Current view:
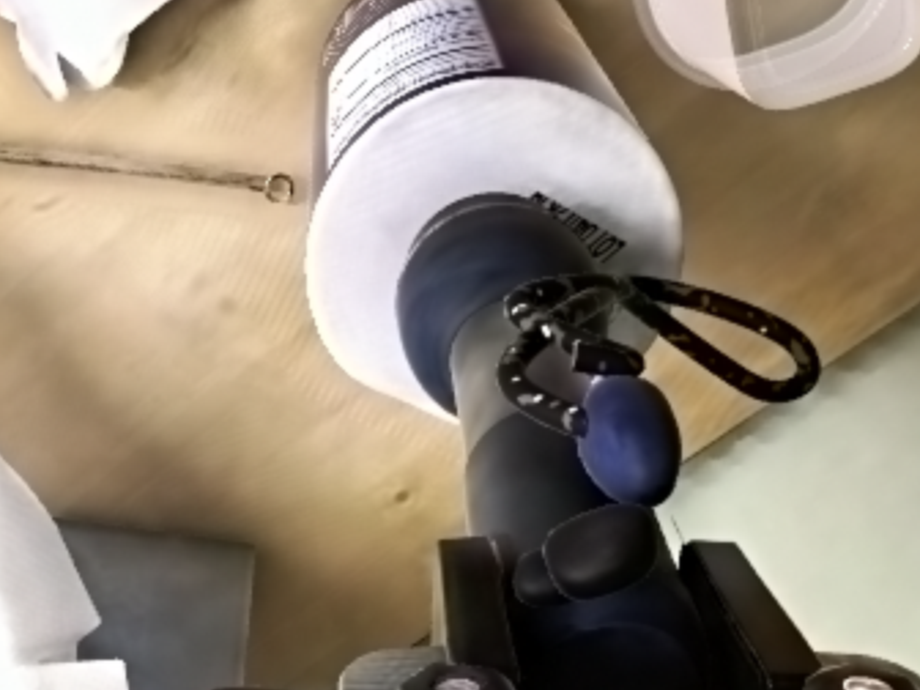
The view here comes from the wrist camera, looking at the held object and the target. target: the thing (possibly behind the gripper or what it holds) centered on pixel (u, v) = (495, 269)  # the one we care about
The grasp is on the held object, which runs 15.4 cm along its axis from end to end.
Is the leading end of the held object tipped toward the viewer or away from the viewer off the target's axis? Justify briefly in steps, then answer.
Leading end at (491, 277)
50 mm back along its center line: (514, 363)
If it were straight, that would be at (520, 385)
The difference has a component of 22.3 px toward the viewer
At about 4.67 px/mm, that's 22.3 / 4.67 = 4.8 mm
Its back end leans asin(4.8 / 50) = 6° that way, so its leading end points away from the viewer
Final answer: Away
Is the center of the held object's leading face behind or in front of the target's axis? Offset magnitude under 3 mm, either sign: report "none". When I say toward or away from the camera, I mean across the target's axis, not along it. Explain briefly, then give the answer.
Leading end at (491, 277), target at (495, 269)
Gap along the axis ≈ 6.0 mm
Pushed straight on, it lands at (488, 266)
Its miss has a component of 4.2 px toward the viewer
Scale that way ≈ 4.08 px/mm
Offset = 4.2 / 4.08 = 1.0 mm
Final answer: none
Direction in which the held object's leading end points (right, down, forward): [0.00, -0.45, 0.89]
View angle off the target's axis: 24 deg
